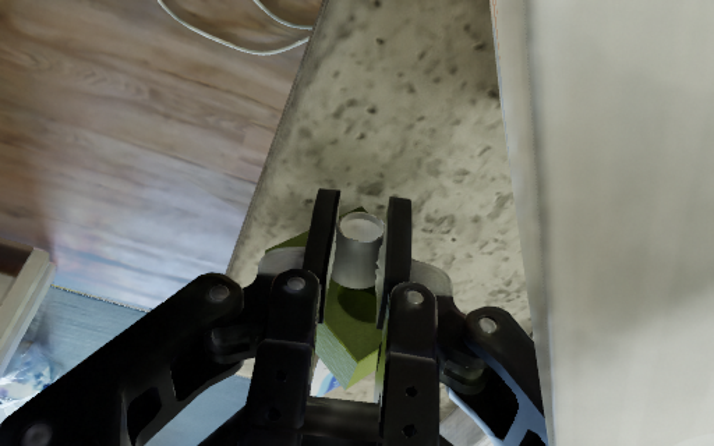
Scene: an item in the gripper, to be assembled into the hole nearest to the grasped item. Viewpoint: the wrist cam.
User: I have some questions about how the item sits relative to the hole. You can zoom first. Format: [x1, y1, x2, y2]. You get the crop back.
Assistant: [260, 220, 410, 370]
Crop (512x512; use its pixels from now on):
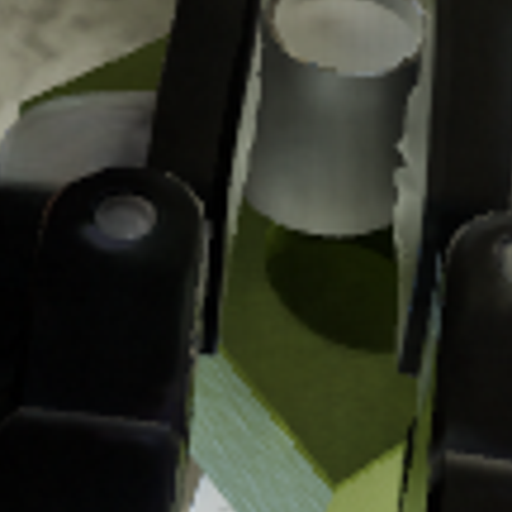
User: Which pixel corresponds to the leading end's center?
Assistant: (326, 172)
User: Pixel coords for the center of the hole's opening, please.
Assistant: (365, 263)
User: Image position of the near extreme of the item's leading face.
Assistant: (297, 237)
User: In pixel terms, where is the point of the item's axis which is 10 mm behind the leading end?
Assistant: (337, 91)
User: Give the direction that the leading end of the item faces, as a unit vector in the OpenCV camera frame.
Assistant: [-0.10, 0.78, 0.61]
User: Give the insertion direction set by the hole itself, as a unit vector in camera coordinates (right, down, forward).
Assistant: [-0.23, 0.65, 0.72]
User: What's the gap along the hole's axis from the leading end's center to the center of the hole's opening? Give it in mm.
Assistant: 10 mm
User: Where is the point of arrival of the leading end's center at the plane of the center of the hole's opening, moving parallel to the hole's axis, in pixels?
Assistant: (303, 233)
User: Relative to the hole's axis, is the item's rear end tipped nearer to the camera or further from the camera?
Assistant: further
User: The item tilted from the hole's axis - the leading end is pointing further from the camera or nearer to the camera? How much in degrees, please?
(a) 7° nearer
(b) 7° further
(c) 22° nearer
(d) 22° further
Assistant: a
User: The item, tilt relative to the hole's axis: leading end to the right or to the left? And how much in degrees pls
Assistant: right, 10°
